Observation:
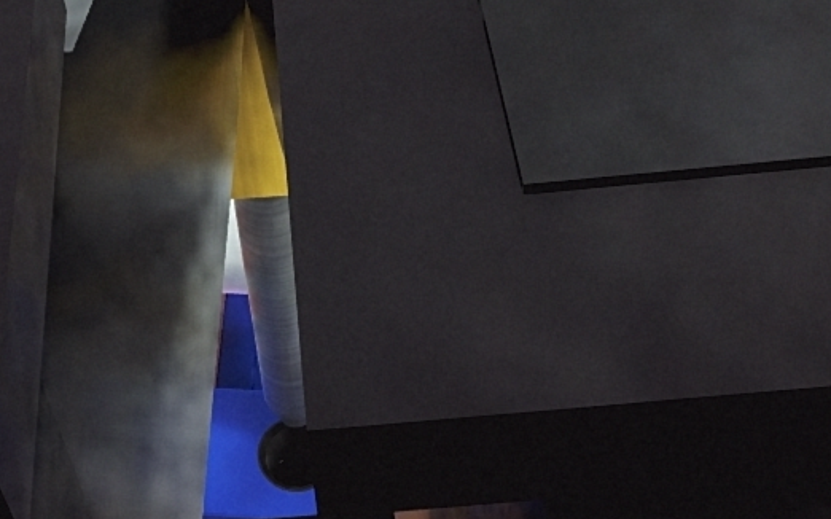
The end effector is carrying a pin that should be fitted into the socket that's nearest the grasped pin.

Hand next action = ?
Tilt the pin's tail end 3° closer to the camera, pivoting on its leading end. Shift the pin 4.0 mm closer to the camera. Then guide it straight in.
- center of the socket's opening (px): (297, 453)
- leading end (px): (296, 412)
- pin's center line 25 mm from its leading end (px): (281, 295)
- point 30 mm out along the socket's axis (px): (282, 331)
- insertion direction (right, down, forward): [0.08, 0.63, 0.78]
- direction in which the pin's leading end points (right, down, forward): [0.09, 0.67, 0.74]
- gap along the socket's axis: 2.7 mm
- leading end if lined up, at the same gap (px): (295, 444)
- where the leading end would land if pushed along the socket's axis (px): (297, 422)
